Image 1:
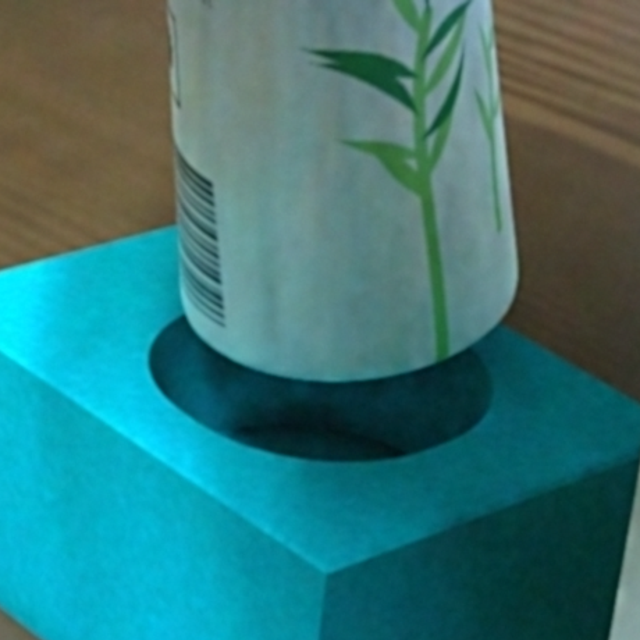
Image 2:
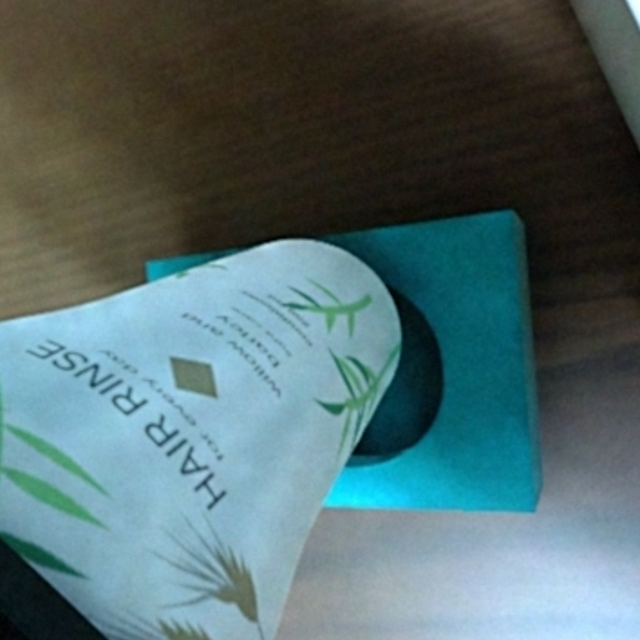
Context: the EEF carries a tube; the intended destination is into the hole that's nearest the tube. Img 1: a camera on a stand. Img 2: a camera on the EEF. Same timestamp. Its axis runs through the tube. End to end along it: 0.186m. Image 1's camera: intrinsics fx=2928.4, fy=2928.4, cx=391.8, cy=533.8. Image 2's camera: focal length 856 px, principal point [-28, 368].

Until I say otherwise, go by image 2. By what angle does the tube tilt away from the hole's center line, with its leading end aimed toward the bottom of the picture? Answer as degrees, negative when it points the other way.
-11
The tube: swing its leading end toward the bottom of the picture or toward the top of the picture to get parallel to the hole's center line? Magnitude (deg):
down, 11°
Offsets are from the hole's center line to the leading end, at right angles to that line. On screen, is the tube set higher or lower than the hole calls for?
higher
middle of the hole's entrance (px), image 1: [321, 371]
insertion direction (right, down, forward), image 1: [-0.11, 0.86, 0.50]
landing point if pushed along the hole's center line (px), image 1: [344, 338]
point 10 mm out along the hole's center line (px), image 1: [328, 309]
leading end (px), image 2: [297, 334]
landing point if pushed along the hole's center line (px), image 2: [305, 334]
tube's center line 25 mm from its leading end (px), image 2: [266, 357]
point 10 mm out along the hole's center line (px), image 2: [323, 372]
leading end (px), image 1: [350, 292]
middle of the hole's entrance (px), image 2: [333, 370]
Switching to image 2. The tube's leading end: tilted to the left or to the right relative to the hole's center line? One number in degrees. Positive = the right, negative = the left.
1
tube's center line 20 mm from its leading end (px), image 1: [341, 172]
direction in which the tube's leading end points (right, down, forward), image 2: [0.59, -0.24, 0.77]
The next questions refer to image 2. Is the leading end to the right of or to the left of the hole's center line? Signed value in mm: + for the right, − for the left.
-7.1
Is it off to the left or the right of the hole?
left
